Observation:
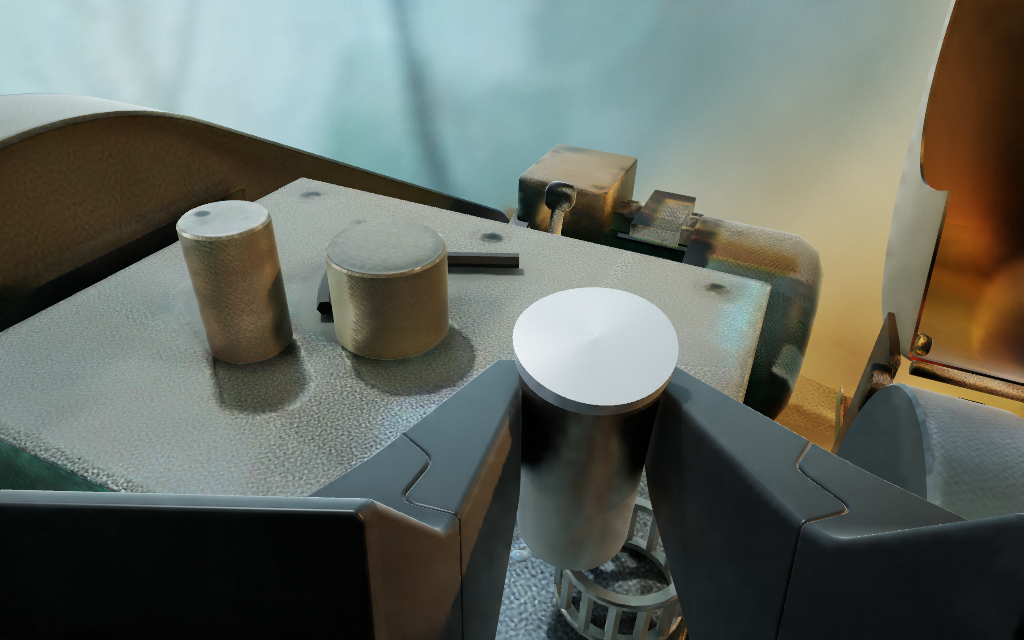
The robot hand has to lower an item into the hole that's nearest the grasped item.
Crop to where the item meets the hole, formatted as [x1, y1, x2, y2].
[410, 190, 860, 640]
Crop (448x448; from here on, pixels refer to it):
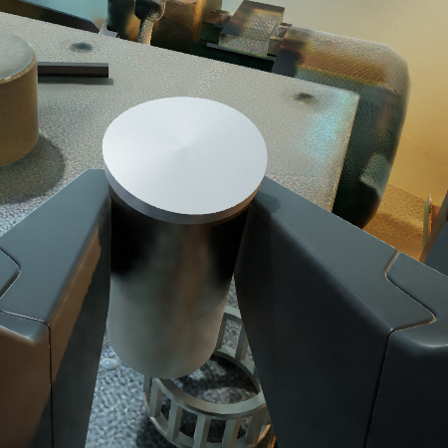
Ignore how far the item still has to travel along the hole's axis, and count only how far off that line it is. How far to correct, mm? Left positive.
-10 mm
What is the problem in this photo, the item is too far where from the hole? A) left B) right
A
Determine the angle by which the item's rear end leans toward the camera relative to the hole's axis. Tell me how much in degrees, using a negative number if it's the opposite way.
10
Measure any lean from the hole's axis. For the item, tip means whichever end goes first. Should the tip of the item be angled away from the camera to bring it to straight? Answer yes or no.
no
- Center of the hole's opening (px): (215, 353)
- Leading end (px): (161, 327)
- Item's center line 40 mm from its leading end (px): (180, 176)
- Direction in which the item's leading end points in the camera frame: [0.00, 0.72, 0.69]
